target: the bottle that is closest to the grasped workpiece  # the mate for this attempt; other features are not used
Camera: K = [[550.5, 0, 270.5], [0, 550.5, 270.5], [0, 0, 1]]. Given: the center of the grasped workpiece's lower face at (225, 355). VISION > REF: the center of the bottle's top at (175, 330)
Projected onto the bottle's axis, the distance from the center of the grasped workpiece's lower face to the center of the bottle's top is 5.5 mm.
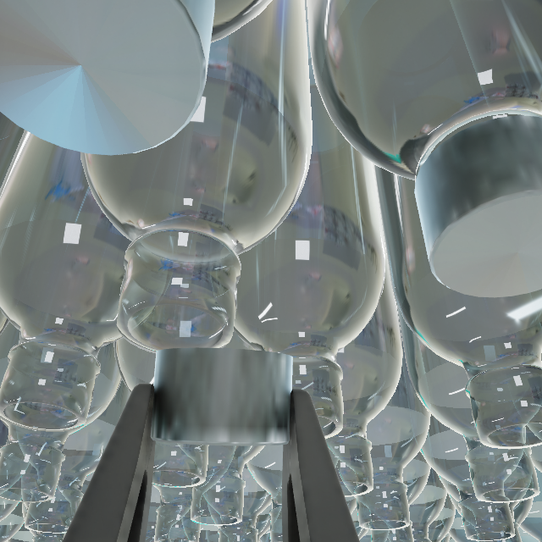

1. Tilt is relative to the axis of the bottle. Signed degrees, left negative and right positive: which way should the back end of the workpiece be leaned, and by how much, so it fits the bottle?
-2°
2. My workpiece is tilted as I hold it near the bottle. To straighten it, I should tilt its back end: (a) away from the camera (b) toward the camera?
b
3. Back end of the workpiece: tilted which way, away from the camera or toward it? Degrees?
Away from the camera, 22°
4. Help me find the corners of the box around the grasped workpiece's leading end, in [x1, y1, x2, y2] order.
[156, 347, 291, 361]
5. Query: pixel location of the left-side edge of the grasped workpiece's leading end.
(156, 352)
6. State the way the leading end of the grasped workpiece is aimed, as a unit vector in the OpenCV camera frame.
[0.03, -0.97, 0.24]
